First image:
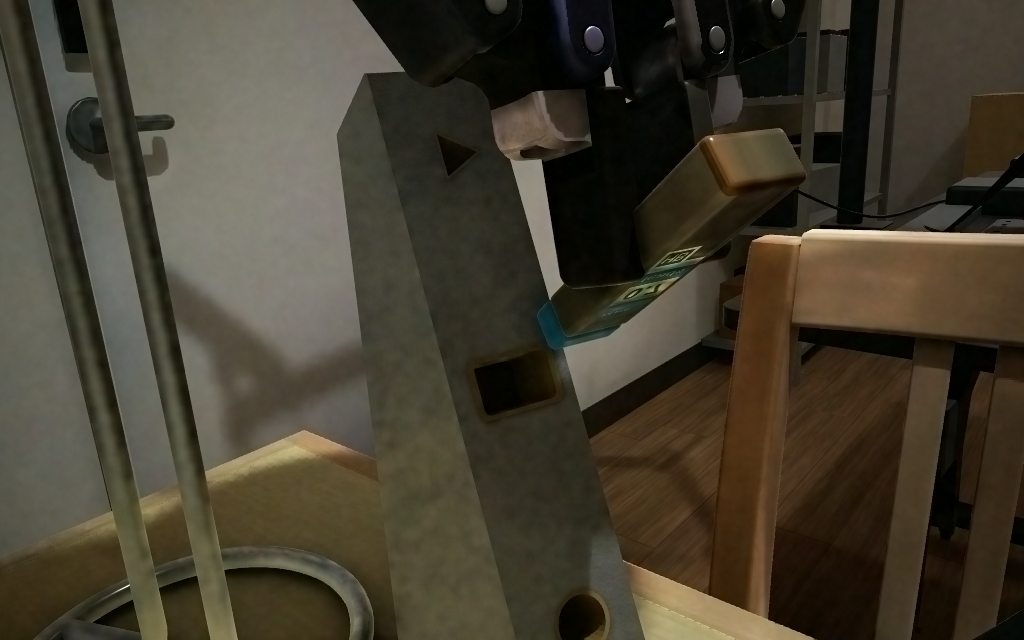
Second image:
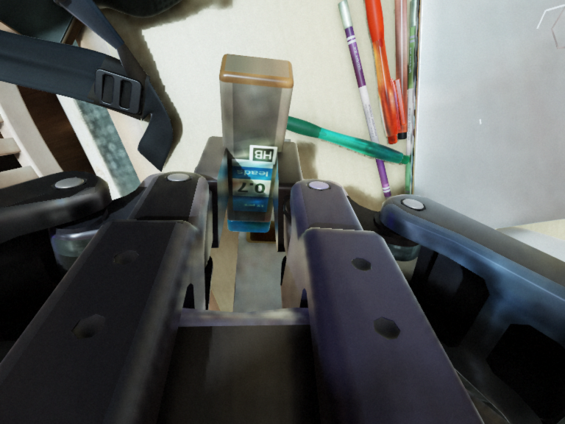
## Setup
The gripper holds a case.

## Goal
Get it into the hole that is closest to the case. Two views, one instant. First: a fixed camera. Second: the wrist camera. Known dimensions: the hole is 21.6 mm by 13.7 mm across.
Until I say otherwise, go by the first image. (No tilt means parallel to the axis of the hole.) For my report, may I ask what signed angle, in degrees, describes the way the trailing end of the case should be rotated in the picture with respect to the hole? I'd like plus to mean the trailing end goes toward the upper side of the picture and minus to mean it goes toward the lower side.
-11°
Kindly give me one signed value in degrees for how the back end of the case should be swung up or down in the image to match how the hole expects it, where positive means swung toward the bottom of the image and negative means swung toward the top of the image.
+11°
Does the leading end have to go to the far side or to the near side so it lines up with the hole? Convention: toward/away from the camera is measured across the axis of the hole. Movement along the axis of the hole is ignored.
Near side
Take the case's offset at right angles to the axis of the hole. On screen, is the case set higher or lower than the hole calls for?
higher
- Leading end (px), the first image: (571, 325)
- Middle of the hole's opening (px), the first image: (516, 381)
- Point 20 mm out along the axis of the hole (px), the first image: (551, 370)
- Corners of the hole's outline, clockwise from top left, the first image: (472, 364), (544, 347), (558, 396), (486, 417)
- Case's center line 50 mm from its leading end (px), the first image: (681, 226)
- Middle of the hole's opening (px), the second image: (270, 231)
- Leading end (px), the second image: (248, 223)
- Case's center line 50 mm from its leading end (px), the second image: (253, 138)
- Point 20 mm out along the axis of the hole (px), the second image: (274, 203)
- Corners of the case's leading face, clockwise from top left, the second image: (229, 213), (268, 215), (268, 234), (227, 232)
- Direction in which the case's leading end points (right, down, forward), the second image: [-0.13, 0.58, 0.80]
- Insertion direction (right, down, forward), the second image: [-0.12, 0.73, 0.67]
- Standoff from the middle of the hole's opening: 15.0 mm
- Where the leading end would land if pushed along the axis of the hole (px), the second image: (247, 244)
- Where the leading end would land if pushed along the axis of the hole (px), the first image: (545, 336)
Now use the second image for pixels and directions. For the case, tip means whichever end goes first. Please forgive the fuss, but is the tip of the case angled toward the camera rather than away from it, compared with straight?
No
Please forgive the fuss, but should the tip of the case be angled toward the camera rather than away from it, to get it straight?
Yes
